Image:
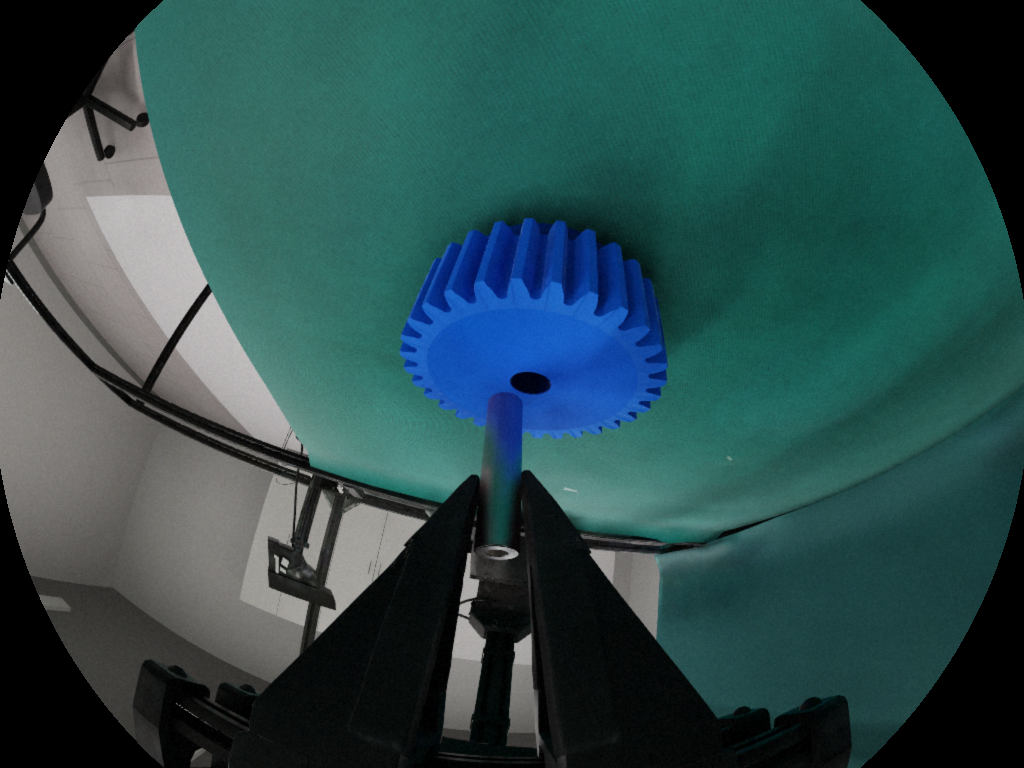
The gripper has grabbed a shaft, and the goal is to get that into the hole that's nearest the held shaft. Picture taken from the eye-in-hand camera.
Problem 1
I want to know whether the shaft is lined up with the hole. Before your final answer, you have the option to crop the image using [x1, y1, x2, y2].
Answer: [400, 330, 640, 570]
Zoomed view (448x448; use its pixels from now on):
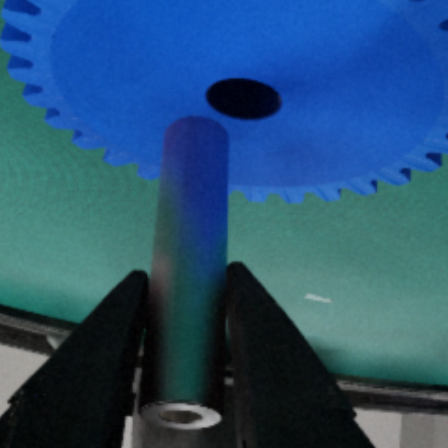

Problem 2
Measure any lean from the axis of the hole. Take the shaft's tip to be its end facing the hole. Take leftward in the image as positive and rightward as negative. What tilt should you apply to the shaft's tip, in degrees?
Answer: -5°

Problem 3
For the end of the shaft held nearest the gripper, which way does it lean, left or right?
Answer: right

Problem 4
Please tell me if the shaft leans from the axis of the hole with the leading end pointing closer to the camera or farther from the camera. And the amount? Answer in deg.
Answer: Farther, 14°

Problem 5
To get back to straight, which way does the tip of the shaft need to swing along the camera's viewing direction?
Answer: Toward the camera

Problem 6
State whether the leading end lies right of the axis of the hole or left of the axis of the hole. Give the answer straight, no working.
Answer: Left

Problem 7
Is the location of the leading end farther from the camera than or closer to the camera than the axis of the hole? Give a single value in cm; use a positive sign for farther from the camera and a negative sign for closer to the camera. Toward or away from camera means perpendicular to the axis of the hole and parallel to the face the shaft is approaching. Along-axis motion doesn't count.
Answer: -0.01

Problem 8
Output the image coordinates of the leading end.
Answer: (196, 137)

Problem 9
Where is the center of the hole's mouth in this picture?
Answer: (243, 100)

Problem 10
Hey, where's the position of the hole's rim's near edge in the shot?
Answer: (247, 80)

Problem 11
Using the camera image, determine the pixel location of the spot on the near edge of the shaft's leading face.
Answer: (198, 114)

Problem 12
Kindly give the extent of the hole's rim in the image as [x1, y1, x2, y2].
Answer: [208, 80, 279, 119]

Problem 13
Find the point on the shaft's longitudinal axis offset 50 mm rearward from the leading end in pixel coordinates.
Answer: (181, 395)

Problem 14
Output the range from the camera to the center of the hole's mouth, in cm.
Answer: 12.9 cm

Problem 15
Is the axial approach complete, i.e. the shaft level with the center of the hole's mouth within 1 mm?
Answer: No

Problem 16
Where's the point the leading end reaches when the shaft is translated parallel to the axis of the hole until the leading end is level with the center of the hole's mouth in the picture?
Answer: (203, 94)

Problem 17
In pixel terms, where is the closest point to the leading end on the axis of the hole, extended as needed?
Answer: (237, 144)
